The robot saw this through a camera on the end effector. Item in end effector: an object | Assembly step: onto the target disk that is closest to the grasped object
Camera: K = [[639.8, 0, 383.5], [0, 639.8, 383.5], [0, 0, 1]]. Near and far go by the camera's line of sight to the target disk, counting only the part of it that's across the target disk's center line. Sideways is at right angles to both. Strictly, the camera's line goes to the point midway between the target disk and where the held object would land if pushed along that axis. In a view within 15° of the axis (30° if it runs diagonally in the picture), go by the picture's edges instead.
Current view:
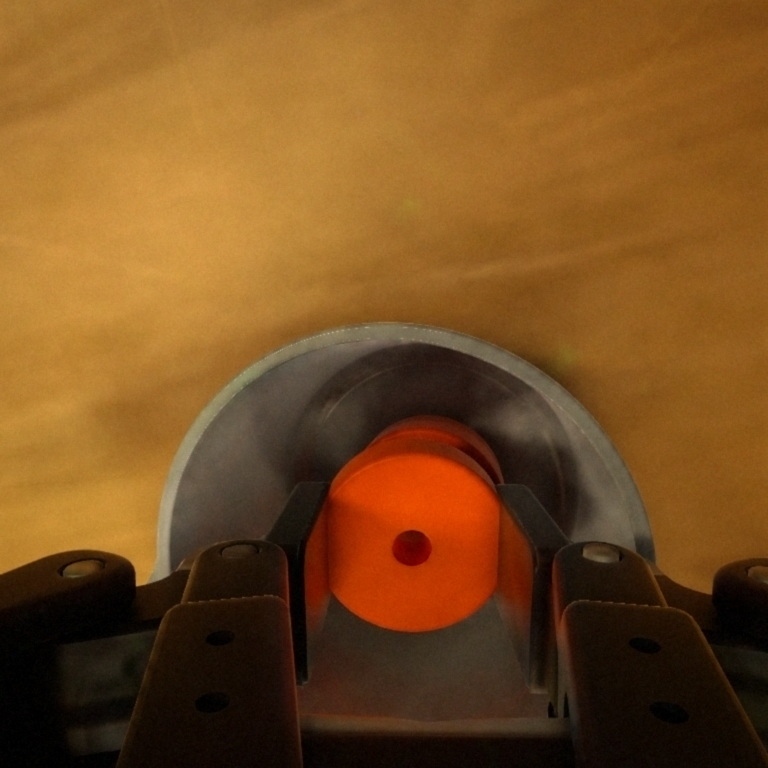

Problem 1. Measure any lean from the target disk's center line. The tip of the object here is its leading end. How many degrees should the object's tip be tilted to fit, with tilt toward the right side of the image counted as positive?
11°
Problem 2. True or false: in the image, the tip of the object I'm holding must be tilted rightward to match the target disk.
True
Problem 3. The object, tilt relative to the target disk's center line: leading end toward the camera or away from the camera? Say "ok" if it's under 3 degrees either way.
ok
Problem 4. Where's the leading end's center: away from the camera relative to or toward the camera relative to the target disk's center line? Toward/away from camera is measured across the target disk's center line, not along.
toward
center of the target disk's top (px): [422, 508]
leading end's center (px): [412, 523]
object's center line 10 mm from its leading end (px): [413, 546]
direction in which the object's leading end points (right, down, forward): [0.02, -0.22, 0.97]
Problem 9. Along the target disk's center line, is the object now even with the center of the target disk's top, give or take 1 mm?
no
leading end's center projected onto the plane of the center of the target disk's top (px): [421, 501]
